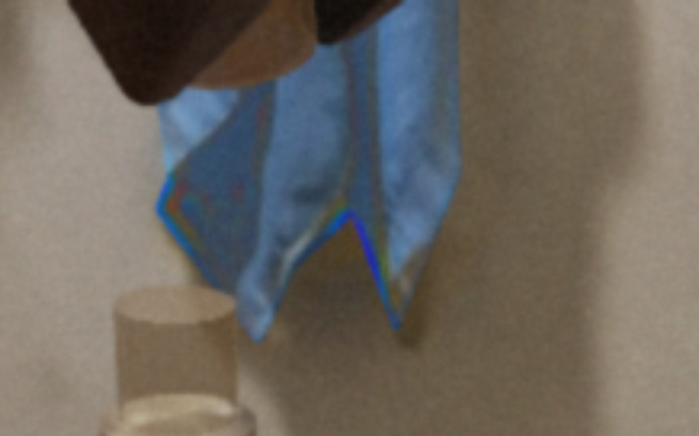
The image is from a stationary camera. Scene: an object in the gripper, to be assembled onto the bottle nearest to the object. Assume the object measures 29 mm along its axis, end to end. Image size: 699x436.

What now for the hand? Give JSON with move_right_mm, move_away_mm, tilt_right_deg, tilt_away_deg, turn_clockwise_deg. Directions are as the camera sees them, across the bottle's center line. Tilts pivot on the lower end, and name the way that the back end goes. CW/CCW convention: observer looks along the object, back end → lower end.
{"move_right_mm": -5.0, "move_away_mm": 8.3, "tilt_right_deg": 6, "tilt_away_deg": 13, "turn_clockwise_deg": 0}
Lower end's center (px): (228, 49)
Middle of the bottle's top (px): (174, 303)
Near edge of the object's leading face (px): (232, 89)
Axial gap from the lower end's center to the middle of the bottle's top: 23.6 mm
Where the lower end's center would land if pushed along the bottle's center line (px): (234, 335)
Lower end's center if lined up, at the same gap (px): (165, 26)
